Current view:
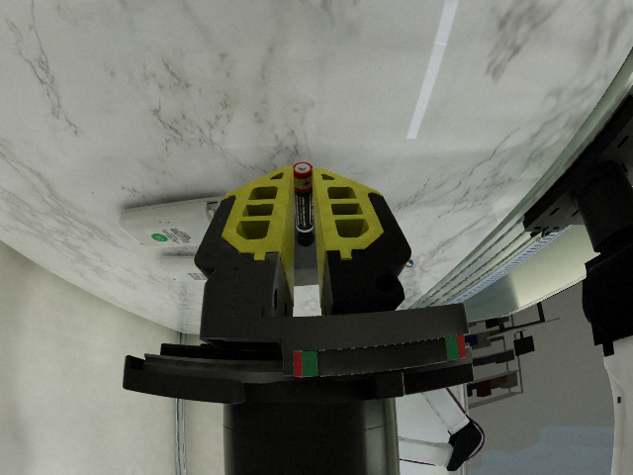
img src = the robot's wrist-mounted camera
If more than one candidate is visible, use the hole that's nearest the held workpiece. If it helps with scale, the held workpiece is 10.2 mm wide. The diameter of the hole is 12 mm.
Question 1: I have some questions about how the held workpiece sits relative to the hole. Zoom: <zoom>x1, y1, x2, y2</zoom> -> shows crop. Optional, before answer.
<zoom>250, 190, 350, 290</zoom>
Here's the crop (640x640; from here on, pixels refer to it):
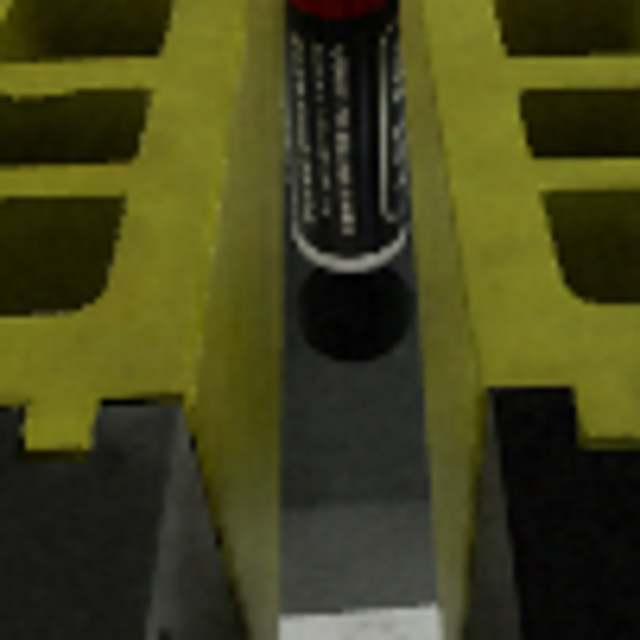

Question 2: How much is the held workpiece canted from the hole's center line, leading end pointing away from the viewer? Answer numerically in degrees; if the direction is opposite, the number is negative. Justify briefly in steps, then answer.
Leading end at [351, 234]
20 mm back along its center line: [344, 80]
If it were straight, that would be at [342, 114]
The difference has a component of 35.7 px away from the viewer
At about 10.14 px/mm, that's 35.7 / 10.14 = 3.5 mm
Its back end leans asin(3.5 / 20) = 10° that way, so its leading end points toward the viewer
So: -10

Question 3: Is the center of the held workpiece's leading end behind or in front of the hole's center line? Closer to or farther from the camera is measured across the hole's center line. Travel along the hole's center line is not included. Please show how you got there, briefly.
Leading end at [351, 234], hole at [353, 309]
Gap along the axis ≈ 18.8 mm
Pushed straight in, it lands at [358, 326]
Its miss has a component of 17.2 px toward the viewer
Scale that way ≈ 8.92 px/mm
Offset = 17.2 / 8.92 = 1.9 mm
So: In front

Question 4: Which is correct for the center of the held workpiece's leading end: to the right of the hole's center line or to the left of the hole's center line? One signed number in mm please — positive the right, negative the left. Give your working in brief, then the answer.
Leading end at [351, 234], hole at [353, 309]
Gap along the axis ≈ 18.8 mm
Pushed straight in, it lands at [358, 326]
Its miss has a component of 3.1 px to the right
Scale that way ≈ 9.98 px/mm
Offset = 3.1 / 9.98 = 0.3 mm
So: 0.3
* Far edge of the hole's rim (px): [349, 256]
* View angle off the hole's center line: 27°
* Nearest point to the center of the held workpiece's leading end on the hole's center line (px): [346, 215]
